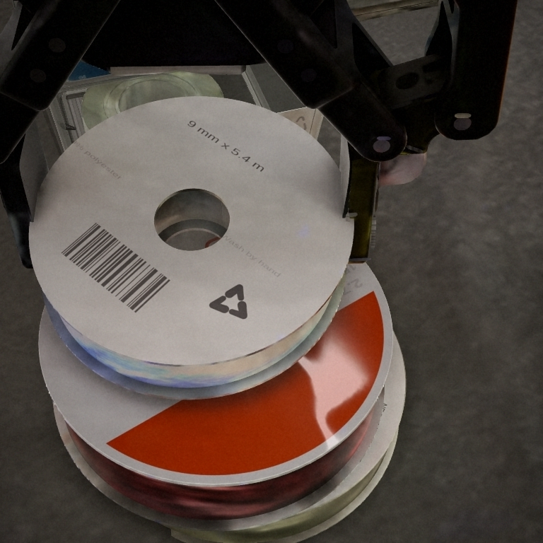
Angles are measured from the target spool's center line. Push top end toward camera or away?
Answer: away
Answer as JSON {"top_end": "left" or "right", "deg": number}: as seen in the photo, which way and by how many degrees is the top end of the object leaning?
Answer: {"top_end": "left", "deg": 2}
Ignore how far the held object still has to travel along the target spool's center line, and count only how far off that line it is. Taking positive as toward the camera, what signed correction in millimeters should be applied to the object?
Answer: +9 mm
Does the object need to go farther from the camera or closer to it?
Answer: Closer to the camera, by 9 mm.
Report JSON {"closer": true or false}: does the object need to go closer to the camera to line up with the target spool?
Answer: {"closer": true}
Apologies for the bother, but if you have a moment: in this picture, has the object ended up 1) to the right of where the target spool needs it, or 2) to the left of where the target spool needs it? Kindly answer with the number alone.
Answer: 2
